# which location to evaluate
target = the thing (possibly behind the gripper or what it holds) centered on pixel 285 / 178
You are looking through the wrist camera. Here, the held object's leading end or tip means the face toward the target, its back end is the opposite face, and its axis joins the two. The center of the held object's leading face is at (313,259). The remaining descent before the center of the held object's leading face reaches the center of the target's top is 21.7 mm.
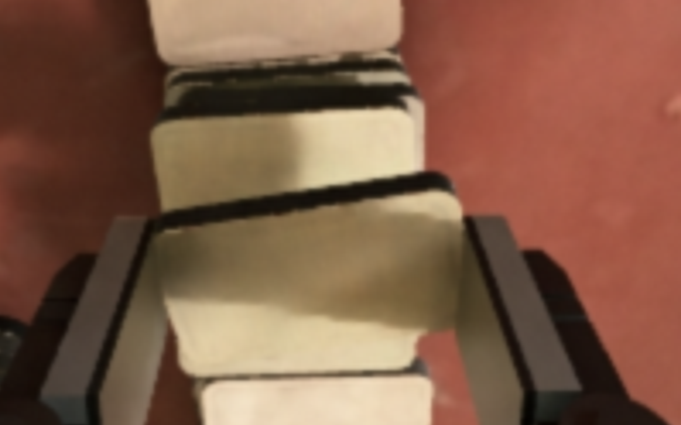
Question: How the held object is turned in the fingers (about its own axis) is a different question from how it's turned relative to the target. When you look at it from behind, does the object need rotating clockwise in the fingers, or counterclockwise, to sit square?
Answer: clockwise
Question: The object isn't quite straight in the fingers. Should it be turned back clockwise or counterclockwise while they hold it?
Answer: It should be turned back clockwise, 10 degrees.
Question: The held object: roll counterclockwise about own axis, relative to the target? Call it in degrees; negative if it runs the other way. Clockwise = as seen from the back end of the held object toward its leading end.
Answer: 8
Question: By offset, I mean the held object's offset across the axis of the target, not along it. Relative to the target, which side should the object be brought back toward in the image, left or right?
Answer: Left
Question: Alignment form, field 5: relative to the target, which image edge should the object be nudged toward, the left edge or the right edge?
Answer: Left edge
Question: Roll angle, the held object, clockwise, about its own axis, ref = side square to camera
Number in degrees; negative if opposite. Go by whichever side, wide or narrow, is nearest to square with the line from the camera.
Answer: -10
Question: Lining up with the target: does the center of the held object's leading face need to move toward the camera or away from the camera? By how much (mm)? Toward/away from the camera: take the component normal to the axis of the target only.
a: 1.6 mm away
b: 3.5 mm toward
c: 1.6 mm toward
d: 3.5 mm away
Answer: a
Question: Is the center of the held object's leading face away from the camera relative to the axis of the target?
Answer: No
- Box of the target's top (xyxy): [146, 105, 414, 245]
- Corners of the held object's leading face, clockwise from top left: (146,213), (451,165), (471,303), (191,342)
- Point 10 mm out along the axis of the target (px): (284,216)
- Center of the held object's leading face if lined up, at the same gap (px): (284,267)
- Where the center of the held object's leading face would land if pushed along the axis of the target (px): (311,171)
